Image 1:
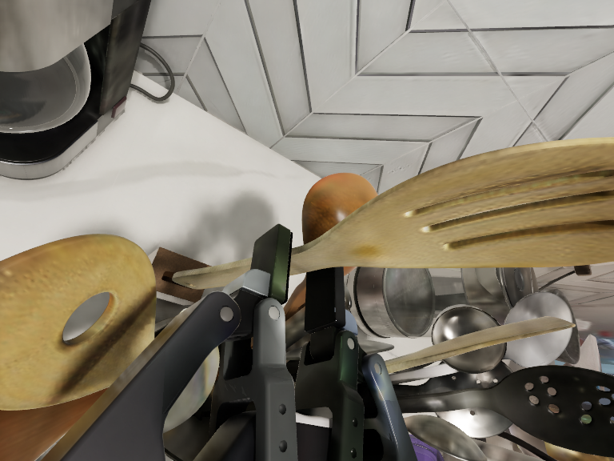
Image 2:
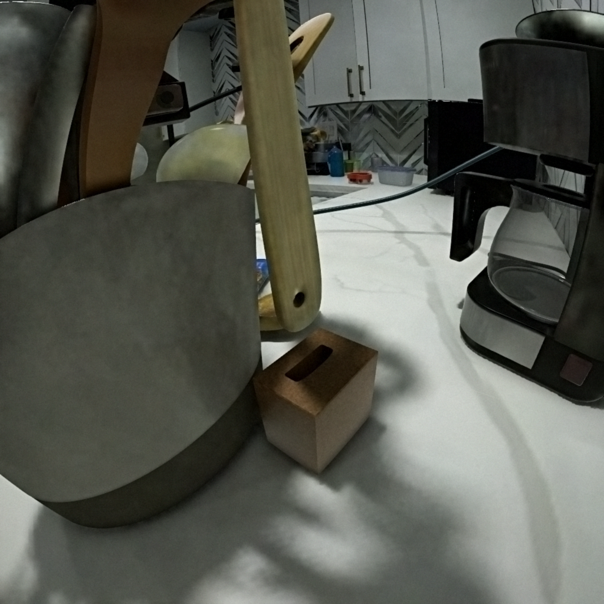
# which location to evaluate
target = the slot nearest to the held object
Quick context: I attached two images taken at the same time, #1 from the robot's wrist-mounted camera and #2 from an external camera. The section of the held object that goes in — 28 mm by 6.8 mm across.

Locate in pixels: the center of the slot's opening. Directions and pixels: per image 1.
(179, 279)
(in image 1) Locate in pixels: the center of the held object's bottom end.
(182, 282)
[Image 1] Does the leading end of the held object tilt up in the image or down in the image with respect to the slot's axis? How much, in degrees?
0°
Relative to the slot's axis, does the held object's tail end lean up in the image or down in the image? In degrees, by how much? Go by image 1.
0°
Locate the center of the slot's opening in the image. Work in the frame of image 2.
(311, 362)
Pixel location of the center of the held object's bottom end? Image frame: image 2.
(303, 325)
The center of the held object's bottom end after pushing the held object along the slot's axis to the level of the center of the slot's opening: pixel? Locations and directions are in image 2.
(305, 357)
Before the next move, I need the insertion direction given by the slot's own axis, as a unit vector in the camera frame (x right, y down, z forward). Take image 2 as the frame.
[0.06, 0.87, 0.50]
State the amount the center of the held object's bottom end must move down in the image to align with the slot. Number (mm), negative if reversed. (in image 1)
-4
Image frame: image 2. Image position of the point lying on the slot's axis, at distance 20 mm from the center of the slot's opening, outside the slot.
(309, 331)
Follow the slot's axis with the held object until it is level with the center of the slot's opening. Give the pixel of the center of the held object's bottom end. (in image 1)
(176, 284)
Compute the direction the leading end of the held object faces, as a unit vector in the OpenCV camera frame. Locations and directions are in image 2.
[0.09, 0.83, 0.54]
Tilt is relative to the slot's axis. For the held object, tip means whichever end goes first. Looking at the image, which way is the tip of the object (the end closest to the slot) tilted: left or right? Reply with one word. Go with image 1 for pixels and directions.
left
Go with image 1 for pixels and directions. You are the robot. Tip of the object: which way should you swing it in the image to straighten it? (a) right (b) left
a
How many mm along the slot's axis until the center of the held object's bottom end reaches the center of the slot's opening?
21 mm
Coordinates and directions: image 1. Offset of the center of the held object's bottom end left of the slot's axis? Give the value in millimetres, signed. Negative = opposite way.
2
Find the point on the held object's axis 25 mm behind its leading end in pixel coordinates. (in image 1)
(192, 279)
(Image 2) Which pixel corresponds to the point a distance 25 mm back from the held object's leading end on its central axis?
(298, 281)
